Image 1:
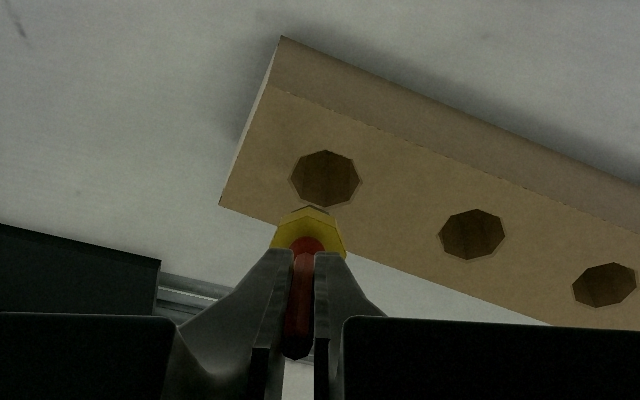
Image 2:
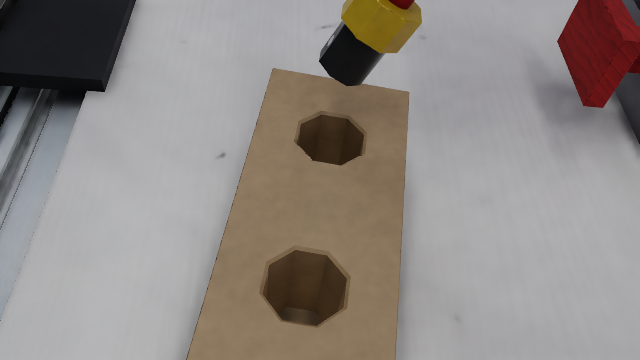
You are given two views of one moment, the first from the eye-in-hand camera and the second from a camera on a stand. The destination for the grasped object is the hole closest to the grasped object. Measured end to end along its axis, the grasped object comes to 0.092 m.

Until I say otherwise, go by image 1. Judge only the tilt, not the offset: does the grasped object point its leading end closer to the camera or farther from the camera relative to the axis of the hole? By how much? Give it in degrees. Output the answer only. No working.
26° farther

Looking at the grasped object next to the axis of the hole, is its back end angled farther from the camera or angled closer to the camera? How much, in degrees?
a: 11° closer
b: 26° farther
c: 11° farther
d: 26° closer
d
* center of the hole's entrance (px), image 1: (324, 181)
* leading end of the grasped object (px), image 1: (309, 230)
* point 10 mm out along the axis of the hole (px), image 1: (323, 197)
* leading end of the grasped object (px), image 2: (339, 68)
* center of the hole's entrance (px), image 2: (331, 137)
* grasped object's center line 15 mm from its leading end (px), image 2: (365, 34)
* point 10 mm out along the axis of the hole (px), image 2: (334, 117)
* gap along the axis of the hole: 29.1 mm
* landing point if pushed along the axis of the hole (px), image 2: (329, 130)
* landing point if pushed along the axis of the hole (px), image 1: (315, 180)
